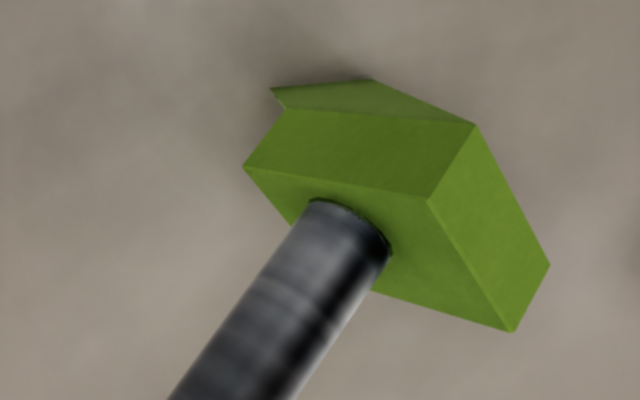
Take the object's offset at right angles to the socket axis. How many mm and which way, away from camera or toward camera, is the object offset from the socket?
3.4 mm toward the camera.
